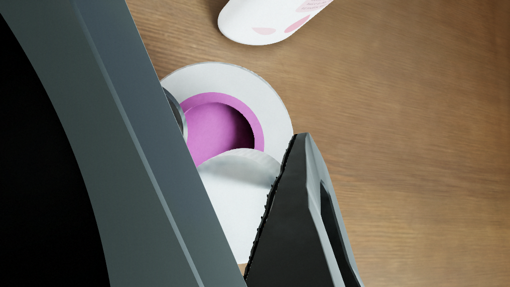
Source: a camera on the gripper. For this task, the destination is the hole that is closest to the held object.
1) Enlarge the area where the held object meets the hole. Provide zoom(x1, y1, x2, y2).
zoom(110, 37, 360, 287)
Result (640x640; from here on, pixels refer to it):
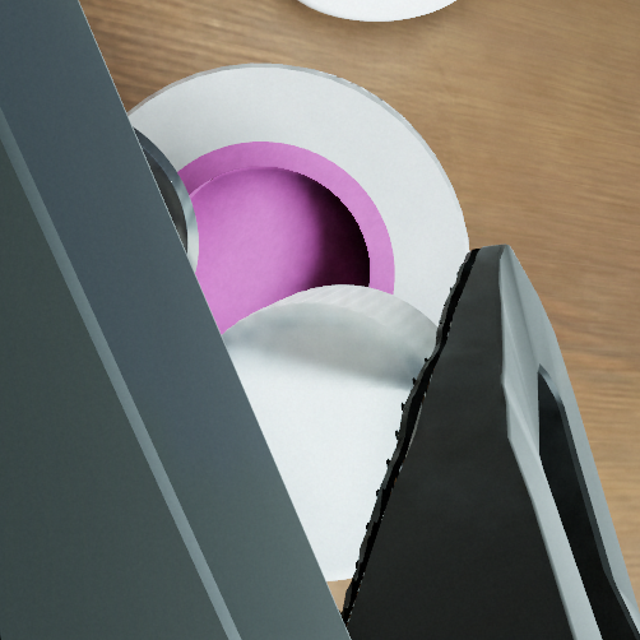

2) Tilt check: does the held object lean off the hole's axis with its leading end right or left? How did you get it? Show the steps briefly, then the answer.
Leading end at x=346, y=412
10 mm back along its center line: x=324, y=431
If it were straight, that would be at x=343, y=438
The difference has a component of 19.1 px left
At about 9.26 px/mm, that's 19.1 / 9.26 = 2.1 mm
Its rear end leans asin(2.1 / 10) = 12° that way, so its leading end points right
Answer: right

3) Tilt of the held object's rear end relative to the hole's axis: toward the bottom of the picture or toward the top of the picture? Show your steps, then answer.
Leading end at x=346, y=412
10 mm back along its center line: x=324, y=431
If it were straight, that would be at x=343, y=438
The difference has a component of 5.6 px toward the top of the picture
At about 8.93 px/mm, that's 5.6 / 8.93 = 0.6 mm
Its rear end leans asin(0.6 / 10) = 3° that way, so its leading end points toward the bottom of the picture
Answer: up

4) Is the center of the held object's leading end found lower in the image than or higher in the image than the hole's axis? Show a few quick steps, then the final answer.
Leading end at x=346, y=412, hole at x=263, y=273
Gap along the axis ≈ 35.1 mm
Pushed straight in, it lands at x=355, y=344
Its miss has a component of 70.8 px toward the bottom of the picture
Scale that way ≈ 6.73 px/mm
Offset = 70.8 / 6.73 = 10.5 mm
Answer: lower
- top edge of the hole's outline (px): x=261, y=166
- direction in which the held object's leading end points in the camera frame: [0.22, -0.10, 0.97]
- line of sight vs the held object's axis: 19 degrees
